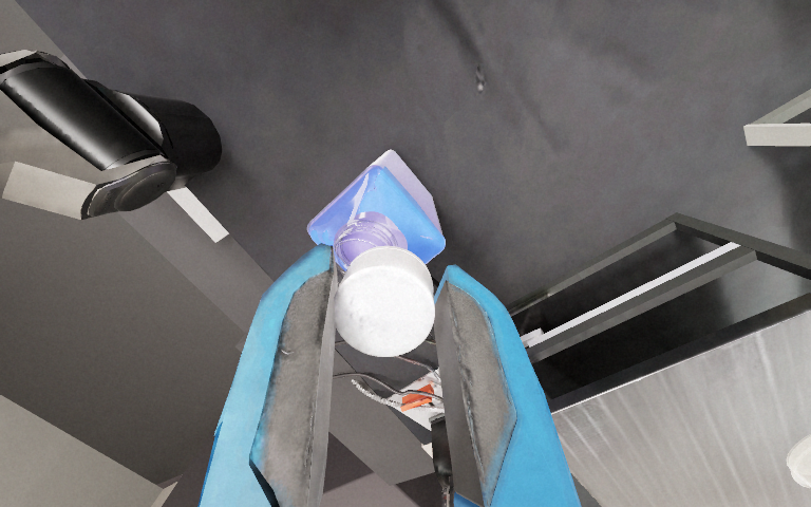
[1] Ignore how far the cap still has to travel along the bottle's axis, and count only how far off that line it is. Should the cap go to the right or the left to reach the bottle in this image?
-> The left
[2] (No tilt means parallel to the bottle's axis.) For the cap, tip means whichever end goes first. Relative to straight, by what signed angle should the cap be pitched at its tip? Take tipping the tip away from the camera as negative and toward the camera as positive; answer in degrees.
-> +7°
